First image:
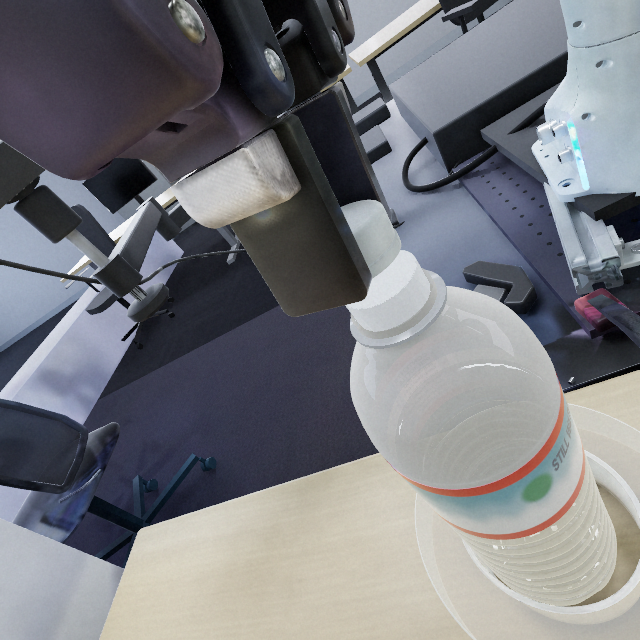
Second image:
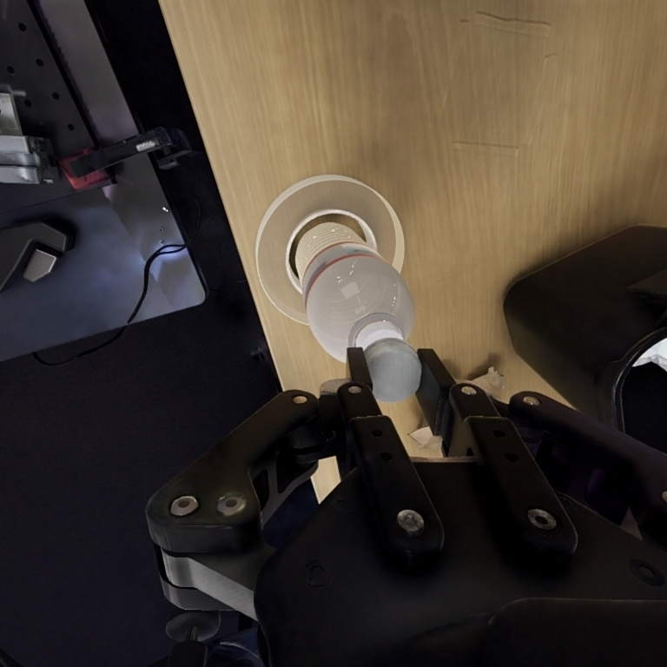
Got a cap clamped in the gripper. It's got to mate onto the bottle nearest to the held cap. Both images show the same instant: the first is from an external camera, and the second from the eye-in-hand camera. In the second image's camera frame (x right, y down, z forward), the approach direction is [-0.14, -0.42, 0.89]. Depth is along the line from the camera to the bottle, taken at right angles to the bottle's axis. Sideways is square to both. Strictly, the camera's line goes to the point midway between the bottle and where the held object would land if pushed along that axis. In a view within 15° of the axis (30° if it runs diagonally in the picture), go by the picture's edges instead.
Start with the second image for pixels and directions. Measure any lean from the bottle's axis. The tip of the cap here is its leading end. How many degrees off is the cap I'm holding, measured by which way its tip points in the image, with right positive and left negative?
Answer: 4.7°

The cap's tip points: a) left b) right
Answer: b

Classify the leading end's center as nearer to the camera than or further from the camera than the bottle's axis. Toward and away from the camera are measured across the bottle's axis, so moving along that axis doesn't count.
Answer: further

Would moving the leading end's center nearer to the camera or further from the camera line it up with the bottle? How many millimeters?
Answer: nearer, 3.9 mm

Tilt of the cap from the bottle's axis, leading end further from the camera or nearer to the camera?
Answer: further

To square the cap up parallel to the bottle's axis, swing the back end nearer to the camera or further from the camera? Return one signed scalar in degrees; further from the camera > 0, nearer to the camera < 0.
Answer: 6.9
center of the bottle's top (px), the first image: (377, 278)
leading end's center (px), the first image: (349, 264)
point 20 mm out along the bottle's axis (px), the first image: (338, 218)
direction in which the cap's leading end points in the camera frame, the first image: [0.46, 0.76, 0.46]
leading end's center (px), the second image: (388, 365)
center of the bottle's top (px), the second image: (382, 350)
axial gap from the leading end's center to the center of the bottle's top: 7.5 mm
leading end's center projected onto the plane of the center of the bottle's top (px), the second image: (384, 357)
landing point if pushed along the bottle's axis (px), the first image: (363, 285)

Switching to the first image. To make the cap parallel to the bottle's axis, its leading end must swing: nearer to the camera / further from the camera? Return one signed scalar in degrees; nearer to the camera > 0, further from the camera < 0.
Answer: -5.1

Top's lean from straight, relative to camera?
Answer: 5.1° away from the camera.

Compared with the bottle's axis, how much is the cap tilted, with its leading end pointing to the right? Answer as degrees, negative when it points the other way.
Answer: -6.5

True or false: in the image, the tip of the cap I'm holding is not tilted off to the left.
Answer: False
